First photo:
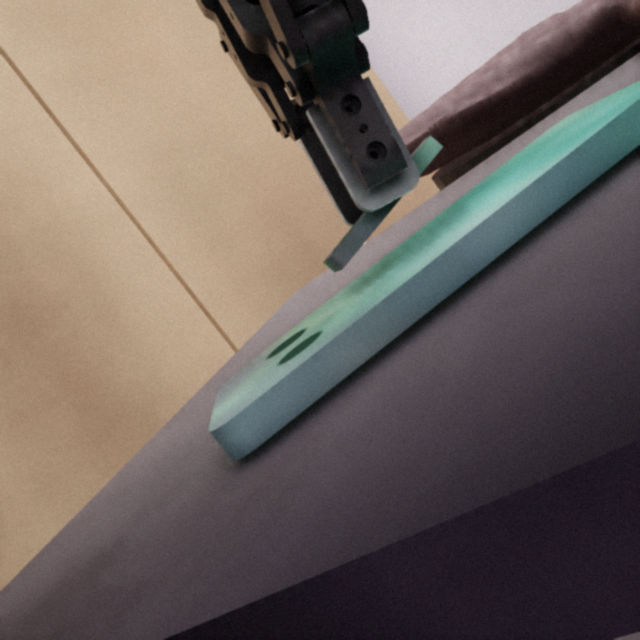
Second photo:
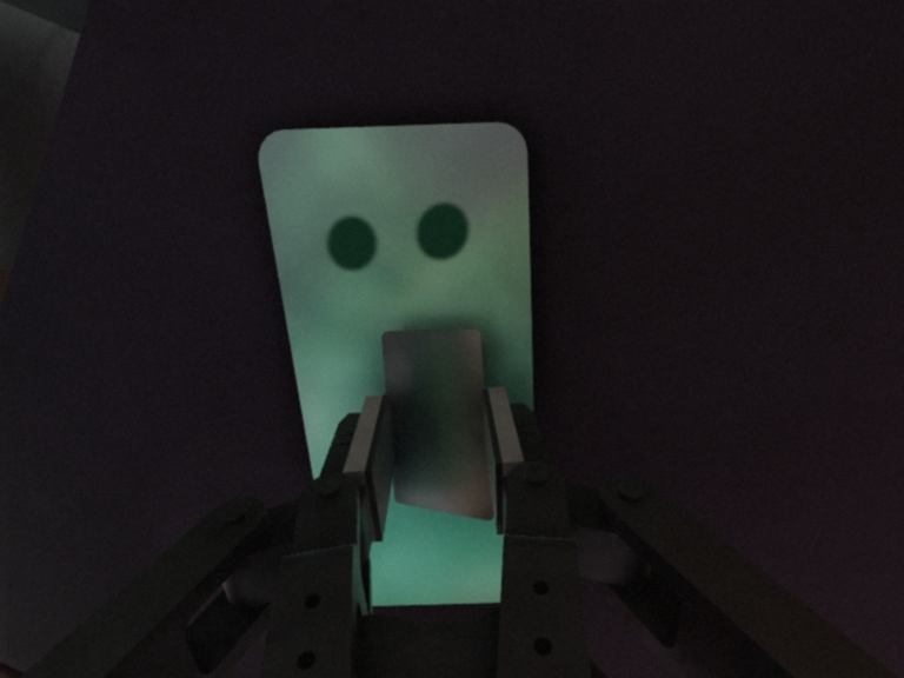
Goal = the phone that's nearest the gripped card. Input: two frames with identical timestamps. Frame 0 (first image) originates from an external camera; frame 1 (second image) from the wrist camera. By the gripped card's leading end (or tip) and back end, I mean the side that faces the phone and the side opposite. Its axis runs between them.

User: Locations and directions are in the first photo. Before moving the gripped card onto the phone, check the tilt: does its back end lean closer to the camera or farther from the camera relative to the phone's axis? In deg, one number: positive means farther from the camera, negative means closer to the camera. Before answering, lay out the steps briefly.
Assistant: If it were straight, the gripped card would be seen about 87° from end-on
It's seen about 87° from end-on
Its back end leans 87 - 87 = 0°
Answer: 0
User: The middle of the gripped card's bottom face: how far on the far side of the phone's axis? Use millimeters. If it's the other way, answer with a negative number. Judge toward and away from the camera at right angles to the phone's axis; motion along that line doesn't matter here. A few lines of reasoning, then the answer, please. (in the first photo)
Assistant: The first photo: leading end at (391, 205), phone at (421, 244)
The second photo: leading end at (439, 422), phone at (415, 398)
Let g be the gap along the axis, d the offset away from the first photo's camera, and s the offset to the right in the first photo
s ≈ -0.4 mm
In the first photo it looks 16.8 mm out along the axis: 0.99 g + 0.13 d = 16.8
In the second photo it looks 9.6 mm across the axis (right is positive): 0.99 d + 0.14 s = 9.6
Solving: g = 15.7 mm, d = 9.8 mm
Answer: 9.8
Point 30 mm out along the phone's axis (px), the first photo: (367, 171)
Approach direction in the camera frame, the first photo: [0.60, 0.79, 0.13]
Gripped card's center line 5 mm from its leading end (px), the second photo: (438, 426)
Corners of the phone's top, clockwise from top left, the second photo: (252, 132), (526, 107), (541, 604), (334, 606)
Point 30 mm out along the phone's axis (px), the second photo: (400, 439)
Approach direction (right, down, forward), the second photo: [0.06, -0.28, 0.96]
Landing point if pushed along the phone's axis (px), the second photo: (442, 402)
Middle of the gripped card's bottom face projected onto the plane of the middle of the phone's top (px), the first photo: (418, 242)
